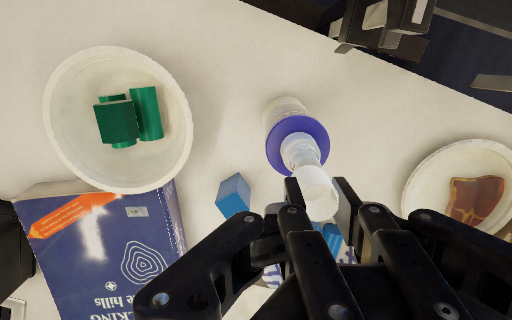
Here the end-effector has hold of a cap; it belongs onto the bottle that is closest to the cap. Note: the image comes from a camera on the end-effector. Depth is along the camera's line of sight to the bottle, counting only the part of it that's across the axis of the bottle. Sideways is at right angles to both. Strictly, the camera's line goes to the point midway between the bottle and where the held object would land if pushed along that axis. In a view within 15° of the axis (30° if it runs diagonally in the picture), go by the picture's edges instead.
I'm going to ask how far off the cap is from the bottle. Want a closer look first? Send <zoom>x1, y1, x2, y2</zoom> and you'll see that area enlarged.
<zoom>270, 150, 370, 250</zoom>
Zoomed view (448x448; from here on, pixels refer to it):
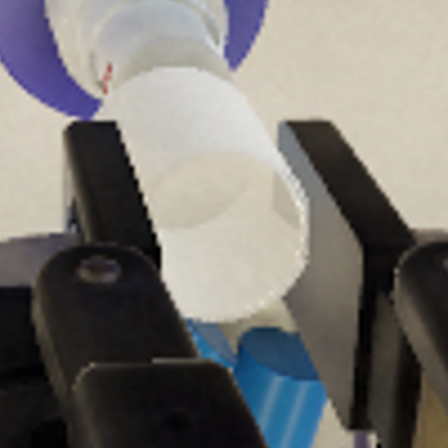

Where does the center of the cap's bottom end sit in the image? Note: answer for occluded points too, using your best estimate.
(173, 152)

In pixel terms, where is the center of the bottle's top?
(173, 97)

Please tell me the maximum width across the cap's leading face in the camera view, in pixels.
179 px

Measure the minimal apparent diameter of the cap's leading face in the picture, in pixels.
166 px

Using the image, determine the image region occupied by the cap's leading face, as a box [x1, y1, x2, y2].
[85, 66, 261, 235]

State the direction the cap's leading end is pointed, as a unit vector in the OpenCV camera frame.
[0.00, -0.23, 0.97]

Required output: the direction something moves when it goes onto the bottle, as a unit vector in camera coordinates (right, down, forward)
[0.01, -0.32, 0.95]

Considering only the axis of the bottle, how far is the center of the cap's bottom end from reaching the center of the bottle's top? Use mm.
2.0 mm

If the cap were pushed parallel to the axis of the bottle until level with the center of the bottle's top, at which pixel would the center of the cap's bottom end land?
(171, 146)

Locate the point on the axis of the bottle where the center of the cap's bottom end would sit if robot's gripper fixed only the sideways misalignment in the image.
(175, 102)

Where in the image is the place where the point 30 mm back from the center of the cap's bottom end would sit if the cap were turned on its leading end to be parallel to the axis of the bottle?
(213, 255)

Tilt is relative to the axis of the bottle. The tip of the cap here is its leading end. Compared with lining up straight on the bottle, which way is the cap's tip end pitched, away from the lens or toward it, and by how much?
Away from the lens, 5°

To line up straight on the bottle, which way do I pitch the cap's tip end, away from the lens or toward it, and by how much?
Toward the lens, 5°

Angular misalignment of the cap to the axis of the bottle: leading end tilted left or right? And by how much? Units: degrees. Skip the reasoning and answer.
left, 3 deg

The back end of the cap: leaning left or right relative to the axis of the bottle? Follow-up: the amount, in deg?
right, 3 deg

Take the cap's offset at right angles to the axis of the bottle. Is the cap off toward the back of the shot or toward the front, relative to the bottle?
Toward the back

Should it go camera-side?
Yes.
